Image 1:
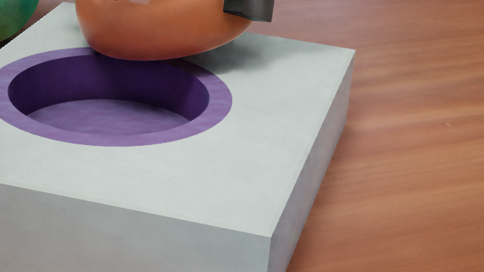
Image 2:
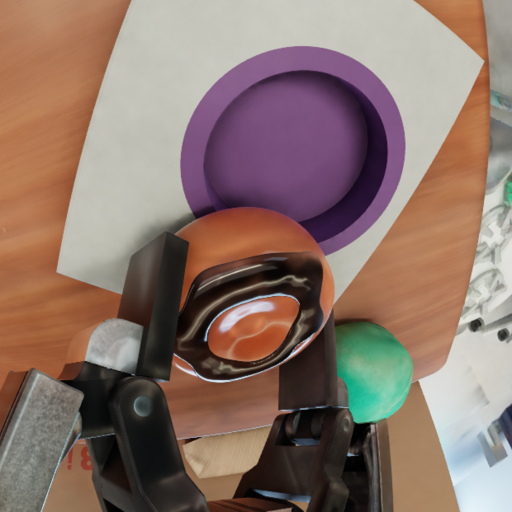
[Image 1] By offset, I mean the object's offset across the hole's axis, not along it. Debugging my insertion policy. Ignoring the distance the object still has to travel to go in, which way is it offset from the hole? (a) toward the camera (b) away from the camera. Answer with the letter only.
b

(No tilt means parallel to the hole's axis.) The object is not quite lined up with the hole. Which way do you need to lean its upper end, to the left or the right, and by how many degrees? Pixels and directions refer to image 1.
To the right, 12°

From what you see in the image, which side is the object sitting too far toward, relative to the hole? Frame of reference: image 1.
The right
